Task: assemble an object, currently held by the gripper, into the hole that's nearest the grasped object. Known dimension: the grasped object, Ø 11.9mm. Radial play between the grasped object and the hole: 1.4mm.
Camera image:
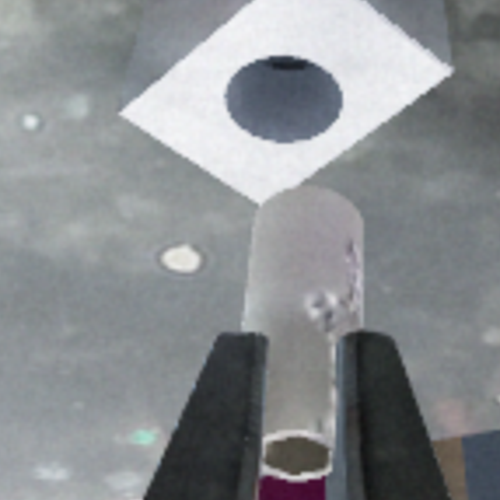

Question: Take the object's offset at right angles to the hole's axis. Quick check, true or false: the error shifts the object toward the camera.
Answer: False
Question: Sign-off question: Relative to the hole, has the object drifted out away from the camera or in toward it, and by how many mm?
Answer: Out away from the camera, 2.0 mm
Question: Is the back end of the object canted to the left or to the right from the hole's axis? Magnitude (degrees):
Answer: 1 degree left
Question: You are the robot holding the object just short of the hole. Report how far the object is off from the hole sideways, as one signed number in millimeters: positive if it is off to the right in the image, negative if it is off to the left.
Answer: +3.7 mm
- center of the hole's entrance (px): [283, 100]
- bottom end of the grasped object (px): [308, 220]
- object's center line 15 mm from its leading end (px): [301, 349]
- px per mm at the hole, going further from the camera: 5.9
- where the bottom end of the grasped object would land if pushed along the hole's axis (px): [312, 113]
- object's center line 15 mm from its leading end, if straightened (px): [303, 349]
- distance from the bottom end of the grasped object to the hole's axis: 4.2 mm
